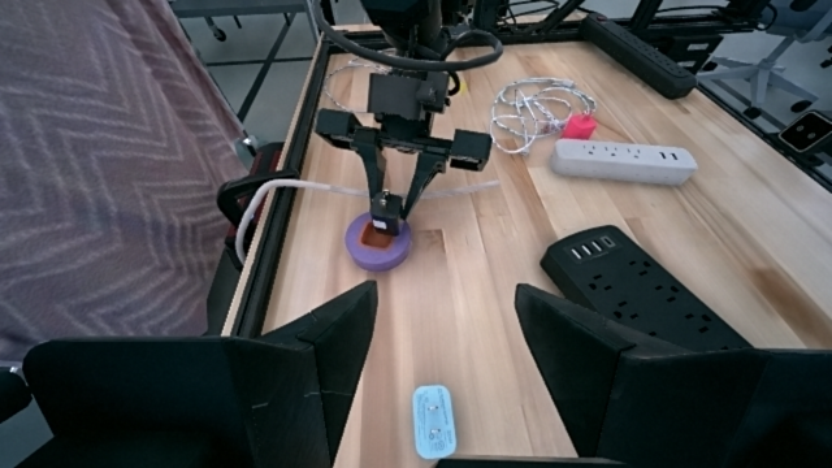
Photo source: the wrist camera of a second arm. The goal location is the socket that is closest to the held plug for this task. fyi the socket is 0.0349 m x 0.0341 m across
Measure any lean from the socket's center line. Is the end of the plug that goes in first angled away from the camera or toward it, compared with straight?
away
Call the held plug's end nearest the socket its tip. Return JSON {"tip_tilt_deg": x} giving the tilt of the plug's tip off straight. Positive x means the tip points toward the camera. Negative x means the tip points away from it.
{"tip_tilt_deg": -6}
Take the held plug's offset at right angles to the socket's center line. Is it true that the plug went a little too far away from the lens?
Yes
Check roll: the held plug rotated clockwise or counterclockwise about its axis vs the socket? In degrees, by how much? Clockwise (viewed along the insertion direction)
1° counterclockwise
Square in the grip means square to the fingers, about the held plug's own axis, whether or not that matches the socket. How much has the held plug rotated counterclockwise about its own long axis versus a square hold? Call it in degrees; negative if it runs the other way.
0
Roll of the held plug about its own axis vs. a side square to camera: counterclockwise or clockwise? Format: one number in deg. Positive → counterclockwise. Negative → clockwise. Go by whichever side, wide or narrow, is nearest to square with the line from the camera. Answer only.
-24
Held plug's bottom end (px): (389, 224)
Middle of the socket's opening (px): (377, 234)
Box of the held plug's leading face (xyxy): [372, 211, 405, 238]
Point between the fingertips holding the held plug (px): (389, 217)
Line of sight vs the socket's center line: 36°
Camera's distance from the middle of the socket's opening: 32.2 cm
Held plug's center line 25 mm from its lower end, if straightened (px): (387, 210)
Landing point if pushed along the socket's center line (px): (390, 228)
